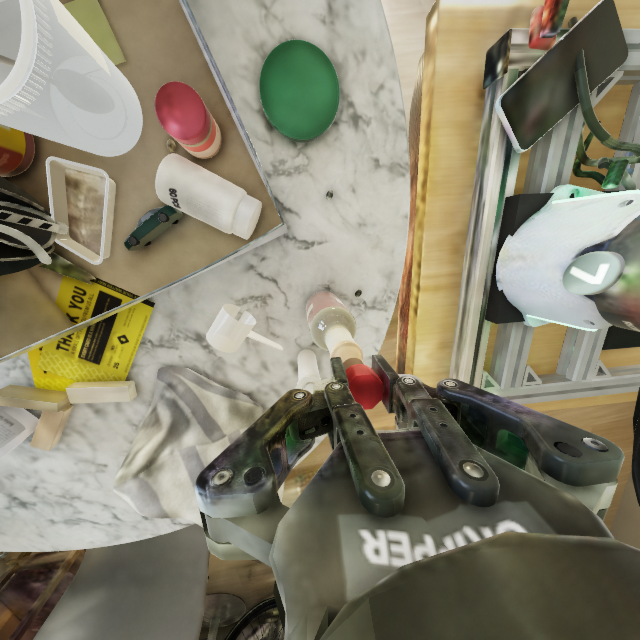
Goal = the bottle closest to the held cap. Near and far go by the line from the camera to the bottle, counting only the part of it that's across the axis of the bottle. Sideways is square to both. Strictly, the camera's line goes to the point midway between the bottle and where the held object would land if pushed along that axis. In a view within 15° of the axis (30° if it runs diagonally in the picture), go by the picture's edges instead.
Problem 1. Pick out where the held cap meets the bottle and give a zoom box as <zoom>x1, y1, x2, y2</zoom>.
<zoom>300, 320, 400, 420</zoom>
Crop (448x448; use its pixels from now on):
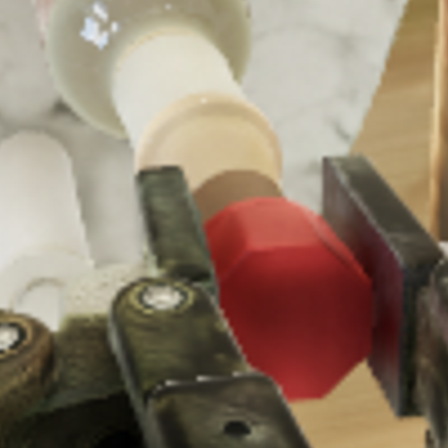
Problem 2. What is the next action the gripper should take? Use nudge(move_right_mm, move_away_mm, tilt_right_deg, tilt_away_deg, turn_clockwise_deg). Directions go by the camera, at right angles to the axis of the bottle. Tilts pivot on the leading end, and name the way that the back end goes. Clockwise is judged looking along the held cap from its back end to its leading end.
nudge(-0.2, 1.6, 1, 5, 0)
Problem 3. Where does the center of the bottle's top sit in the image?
(235, 218)
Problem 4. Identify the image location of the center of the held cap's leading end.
(263, 273)
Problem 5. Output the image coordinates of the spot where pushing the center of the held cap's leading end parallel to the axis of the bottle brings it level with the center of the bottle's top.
(232, 210)
